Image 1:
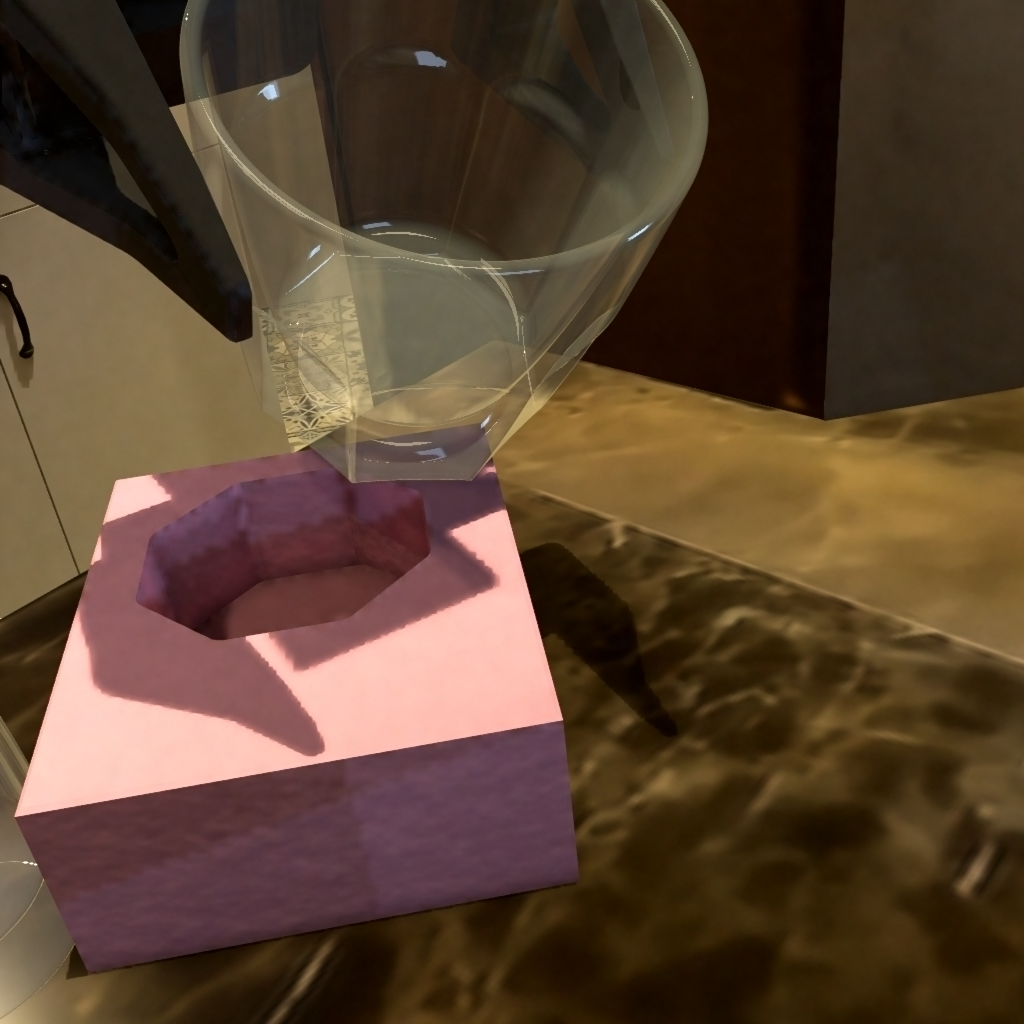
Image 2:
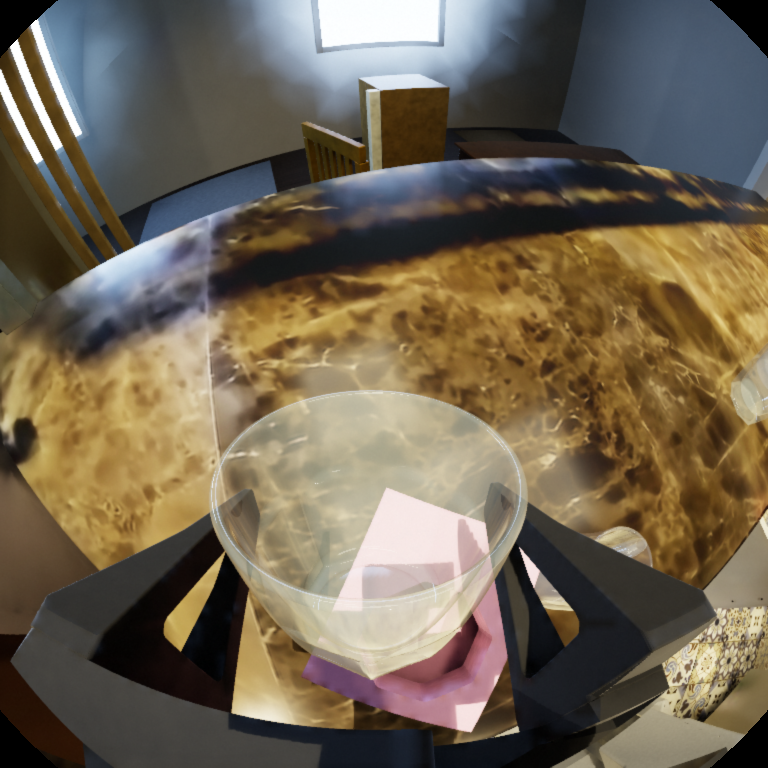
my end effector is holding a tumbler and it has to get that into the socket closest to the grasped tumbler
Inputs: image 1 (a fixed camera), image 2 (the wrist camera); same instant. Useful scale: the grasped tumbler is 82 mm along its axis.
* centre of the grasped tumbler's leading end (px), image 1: (400, 362)
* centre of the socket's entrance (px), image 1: (285, 544)
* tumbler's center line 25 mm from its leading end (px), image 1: (413, 291)
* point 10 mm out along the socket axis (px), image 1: (277, 510)
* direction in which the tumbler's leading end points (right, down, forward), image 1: [-0.19, 0.43, 0.88]
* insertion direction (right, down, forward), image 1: [0.10, 0.84, 0.53]
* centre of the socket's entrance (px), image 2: (425, 644)
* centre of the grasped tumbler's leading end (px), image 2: (372, 610)
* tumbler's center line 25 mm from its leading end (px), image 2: (371, 581)
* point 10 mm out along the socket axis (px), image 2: (427, 648)
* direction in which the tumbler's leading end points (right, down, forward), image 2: [-0.01, 0.90, 0.44]
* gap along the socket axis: 50.7 mm
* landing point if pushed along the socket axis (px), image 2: (377, 597)
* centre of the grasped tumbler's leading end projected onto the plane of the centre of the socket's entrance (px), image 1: (432, 558)
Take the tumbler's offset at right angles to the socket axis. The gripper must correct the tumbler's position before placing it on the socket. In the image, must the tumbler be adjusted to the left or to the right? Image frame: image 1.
To the left
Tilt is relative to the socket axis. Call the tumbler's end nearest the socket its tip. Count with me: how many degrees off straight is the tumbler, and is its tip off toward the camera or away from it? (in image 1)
34 degrees, away from the camera.
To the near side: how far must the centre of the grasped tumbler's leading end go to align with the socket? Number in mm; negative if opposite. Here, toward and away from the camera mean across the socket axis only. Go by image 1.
-19.6
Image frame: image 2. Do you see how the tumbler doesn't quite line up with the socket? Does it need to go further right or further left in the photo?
It needs to go further right.
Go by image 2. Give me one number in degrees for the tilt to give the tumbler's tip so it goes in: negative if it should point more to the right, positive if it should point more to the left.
-2°
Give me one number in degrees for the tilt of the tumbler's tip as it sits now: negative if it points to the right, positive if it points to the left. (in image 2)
+2°
